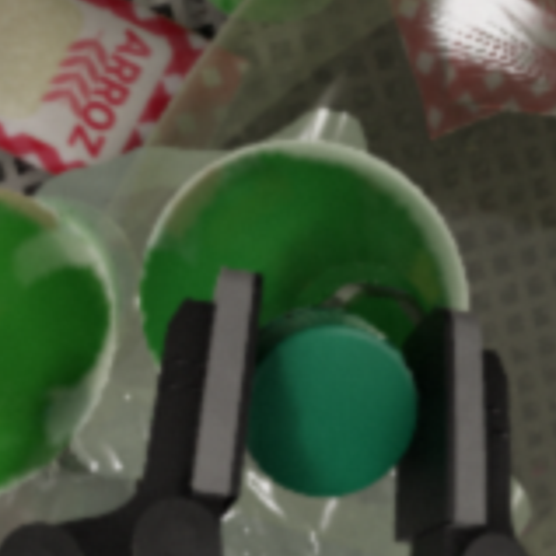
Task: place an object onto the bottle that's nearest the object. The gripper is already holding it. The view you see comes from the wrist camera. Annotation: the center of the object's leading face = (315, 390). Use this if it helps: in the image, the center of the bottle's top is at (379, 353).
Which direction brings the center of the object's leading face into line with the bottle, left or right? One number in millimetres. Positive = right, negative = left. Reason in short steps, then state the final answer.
Leading end at (315, 390), bottle at (379, 353)
Gap along the axis ≈ 4.9 mm
Pushed straight on, it lands at (311, 384)
Its miss has a component of 67.6 px left
Scale that way ≈ 5.07 px/mm
Offset = 67.6 / 5.07 = 13.3 mm
Answer: 13.3
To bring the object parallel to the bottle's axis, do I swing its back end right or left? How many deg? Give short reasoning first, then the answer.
Leading end at (315, 390)
10 mm back along its center line: (325, 405)
If it were straight, that would be at (326, 403)
The difference has a component of 0.9 px left
At about 5.7 px/mm, that's 0.9 / 5.7 = 0.2 mm
Its back end leans asin(0.2 / 10) = 1° that way, so its leading end points right
Answer: 1° right
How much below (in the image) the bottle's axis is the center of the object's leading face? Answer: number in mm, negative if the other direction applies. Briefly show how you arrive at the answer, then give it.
Leading end at (315, 390), bottle at (379, 353)
Gap along the axis ≈ 4.9 mm
Pushed straight on, it lands at (311, 384)
Its miss has a component of 30.4 px toward the bottom of the picture
Scale that way ≈ 5.12 px/mm
Offset = 30.4 / 5.12 = 5.9 mm
Answer: 5.9
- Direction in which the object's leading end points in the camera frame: [-0.07, -0.26, 0.96]
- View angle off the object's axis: 18°
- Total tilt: 2°
